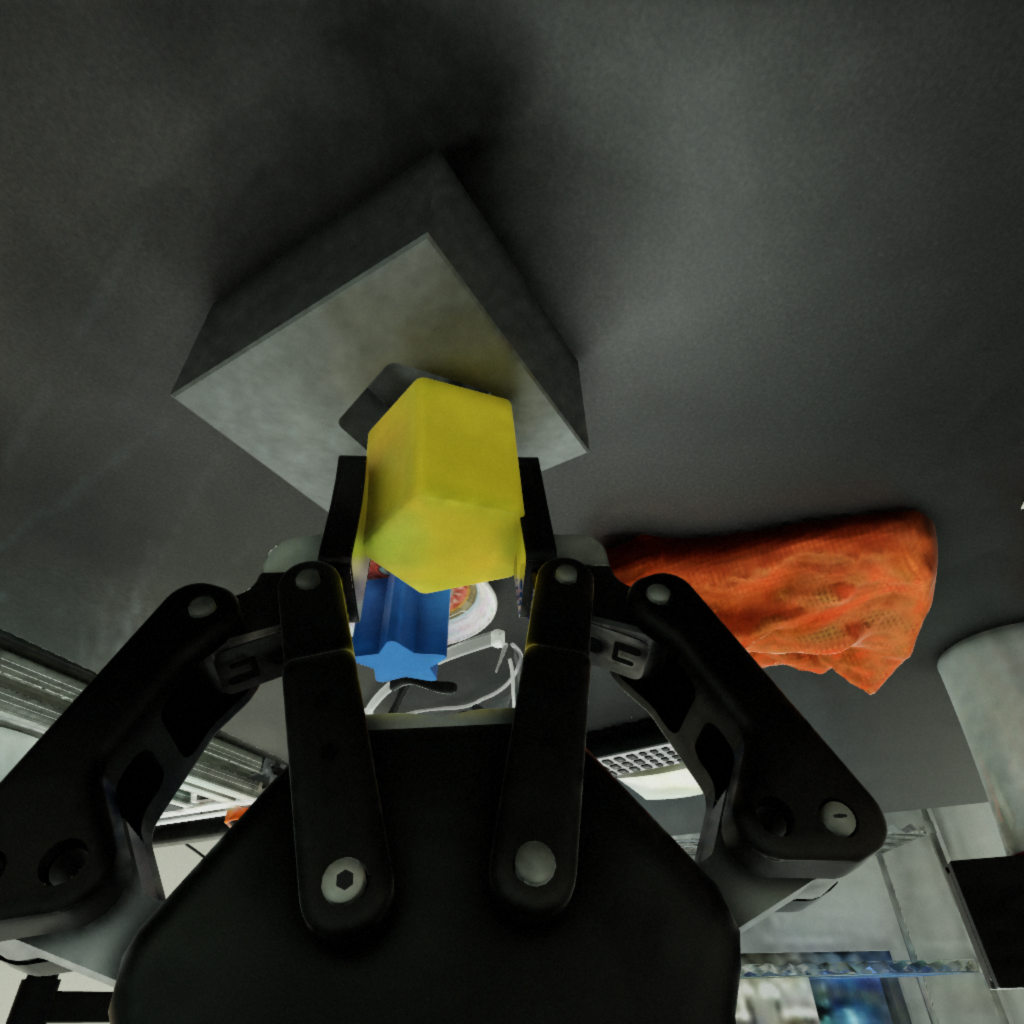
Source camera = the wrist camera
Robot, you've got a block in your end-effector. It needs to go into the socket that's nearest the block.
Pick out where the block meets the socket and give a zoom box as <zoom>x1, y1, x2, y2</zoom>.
<zoom>220, 200, 620, 600</zoom>
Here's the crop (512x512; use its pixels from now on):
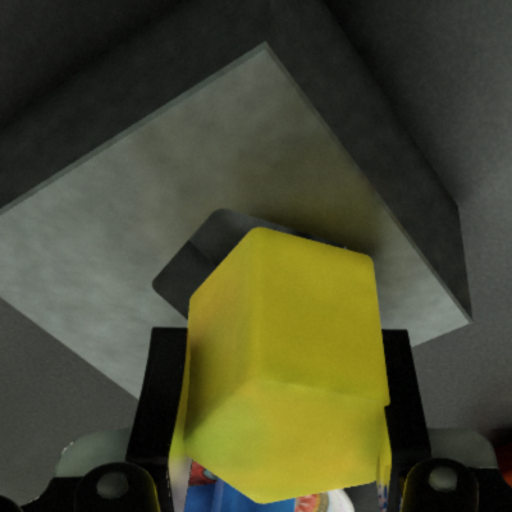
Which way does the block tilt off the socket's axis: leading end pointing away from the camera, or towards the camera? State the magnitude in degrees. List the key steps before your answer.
If it were straight, the block would be seen about 45° from end-on
It's seen about 44° from end-on
Its tail end leans 45 - 44 = 1° towards the camera, so its leading end points away from the camera
Answer: 1 degree away
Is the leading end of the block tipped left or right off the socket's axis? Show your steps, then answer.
Leading end at (288, 299)
30 mm back along its center line: (291, 407)
If it were straight, that would be at (281, 408)
The difference has a component of 9.4 px right
At about 5.16 px/mm, that's 9.4 / 5.16 = 1.8 mm
Its tail end leans asin(1.8 / 30) = 3° that way, so its leading end points left
Answer: left
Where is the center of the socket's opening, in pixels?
(258, 290)
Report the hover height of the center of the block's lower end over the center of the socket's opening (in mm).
2.2
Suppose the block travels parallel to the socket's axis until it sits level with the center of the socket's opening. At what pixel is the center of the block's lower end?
(289, 292)
